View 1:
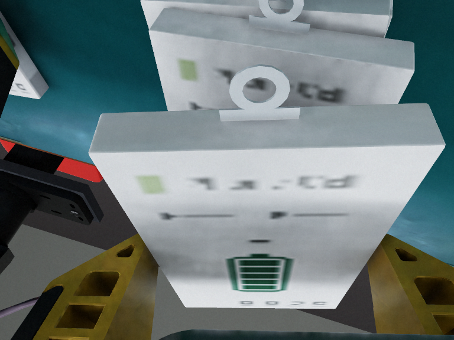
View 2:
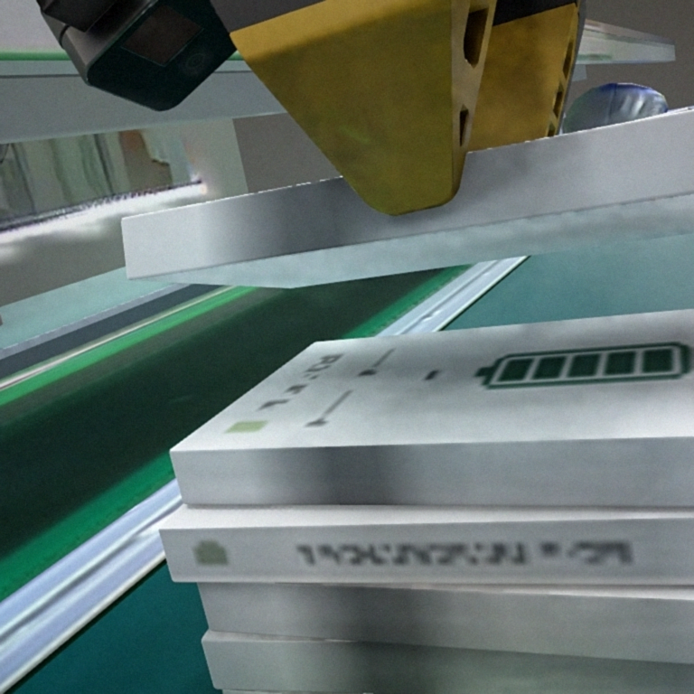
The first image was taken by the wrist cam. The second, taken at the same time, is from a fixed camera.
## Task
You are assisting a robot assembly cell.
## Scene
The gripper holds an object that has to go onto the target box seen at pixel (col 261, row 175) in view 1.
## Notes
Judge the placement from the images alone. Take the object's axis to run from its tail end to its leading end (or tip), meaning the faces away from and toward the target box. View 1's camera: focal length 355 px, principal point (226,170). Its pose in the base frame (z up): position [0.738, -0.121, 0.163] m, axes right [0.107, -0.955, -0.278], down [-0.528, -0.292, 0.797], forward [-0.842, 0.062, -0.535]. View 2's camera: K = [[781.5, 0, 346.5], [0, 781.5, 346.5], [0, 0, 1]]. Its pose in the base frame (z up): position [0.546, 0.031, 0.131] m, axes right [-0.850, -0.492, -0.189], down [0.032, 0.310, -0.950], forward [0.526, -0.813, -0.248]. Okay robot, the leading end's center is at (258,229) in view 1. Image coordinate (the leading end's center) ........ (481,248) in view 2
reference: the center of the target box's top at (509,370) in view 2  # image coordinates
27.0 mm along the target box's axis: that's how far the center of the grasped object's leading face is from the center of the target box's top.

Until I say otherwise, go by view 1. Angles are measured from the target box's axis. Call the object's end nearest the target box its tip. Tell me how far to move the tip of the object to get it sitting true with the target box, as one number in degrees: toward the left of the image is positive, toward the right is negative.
-14.4°
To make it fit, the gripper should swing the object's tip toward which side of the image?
Right
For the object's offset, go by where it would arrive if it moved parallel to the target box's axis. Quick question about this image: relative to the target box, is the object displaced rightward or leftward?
It's displaced rightward.
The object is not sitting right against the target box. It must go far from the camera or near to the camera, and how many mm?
Far from the camera, by 3.8 mm.
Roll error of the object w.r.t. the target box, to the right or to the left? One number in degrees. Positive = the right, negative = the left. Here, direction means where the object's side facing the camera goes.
-2.3
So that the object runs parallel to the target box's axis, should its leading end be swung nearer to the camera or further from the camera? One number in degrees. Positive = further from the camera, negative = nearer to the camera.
-2.2
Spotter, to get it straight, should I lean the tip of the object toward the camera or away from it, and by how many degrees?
Toward the camera, 2.2°
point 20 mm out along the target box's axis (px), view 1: (250,214)
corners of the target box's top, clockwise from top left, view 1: (145,28), (417,69), (323,254), (193,221)
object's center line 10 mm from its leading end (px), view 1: (259,253)
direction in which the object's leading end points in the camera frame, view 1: [0.03, -0.82, 0.58]
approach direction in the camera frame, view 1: [0.28, -0.80, 0.54]
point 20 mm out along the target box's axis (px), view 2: (496,282)
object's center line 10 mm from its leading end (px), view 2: (476,203)
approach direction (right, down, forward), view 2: [0.19, 0.95, 0.25]
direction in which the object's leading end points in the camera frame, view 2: [0.11, 0.99, 0.01]
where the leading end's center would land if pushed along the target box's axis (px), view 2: (498,363)
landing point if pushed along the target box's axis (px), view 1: (273,173)
